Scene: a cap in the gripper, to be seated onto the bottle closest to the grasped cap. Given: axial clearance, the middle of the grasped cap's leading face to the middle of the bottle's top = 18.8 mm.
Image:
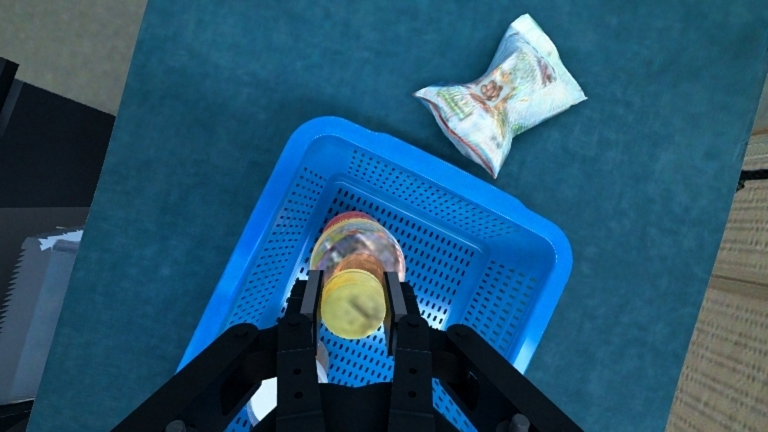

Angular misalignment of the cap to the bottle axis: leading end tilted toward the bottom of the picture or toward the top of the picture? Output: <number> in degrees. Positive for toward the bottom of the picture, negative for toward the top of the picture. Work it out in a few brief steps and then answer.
Leading end at (353, 297)
10 mm back along its center line: (353, 307)
If it were straight, that would be at (353, 302)
The difference has a component of 5.0 px toward the bottom of the picture
At about 2.14 px/mm, that's 5.0 / 2.14 = 2.3 mm
Its tail end leans asin(2.3 / 10) = 13° that way, so its leading end points toward the top of the picture
Answer: -13
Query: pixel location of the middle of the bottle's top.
(360, 285)
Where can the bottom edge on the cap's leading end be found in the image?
(353, 325)
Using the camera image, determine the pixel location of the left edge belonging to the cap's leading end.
(321, 298)
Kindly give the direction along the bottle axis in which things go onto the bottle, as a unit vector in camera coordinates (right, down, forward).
[-0.08, -0.03, 1.00]
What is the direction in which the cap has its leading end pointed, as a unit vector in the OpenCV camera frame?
[-0.08, -0.26, 0.96]
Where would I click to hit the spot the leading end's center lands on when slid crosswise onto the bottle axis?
(361, 293)
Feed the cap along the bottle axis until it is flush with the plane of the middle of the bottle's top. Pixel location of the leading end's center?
(353, 288)
